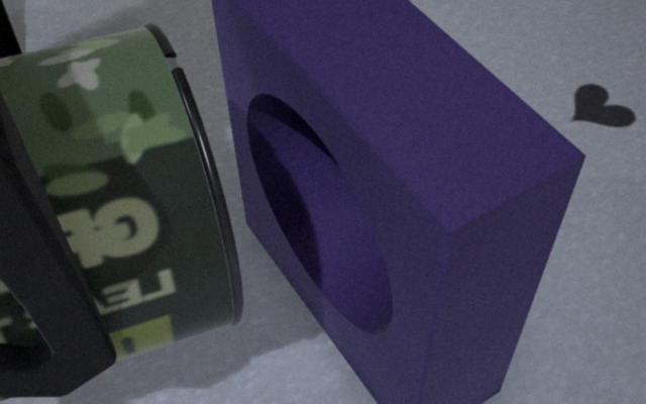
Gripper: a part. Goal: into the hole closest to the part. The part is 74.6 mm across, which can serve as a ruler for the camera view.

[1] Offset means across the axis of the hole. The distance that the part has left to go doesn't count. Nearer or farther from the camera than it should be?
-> nearer

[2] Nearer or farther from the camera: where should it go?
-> farther

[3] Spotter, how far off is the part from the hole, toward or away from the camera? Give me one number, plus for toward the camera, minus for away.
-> +24.0 mm

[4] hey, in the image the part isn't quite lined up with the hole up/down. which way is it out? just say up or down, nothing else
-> up

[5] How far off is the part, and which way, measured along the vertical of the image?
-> 23.1 mm toward the top

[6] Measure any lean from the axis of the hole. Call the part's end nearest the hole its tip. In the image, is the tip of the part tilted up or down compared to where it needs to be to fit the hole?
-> down

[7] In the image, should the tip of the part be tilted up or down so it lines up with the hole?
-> up

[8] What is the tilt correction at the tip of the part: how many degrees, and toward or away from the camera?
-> 3° away from the camera
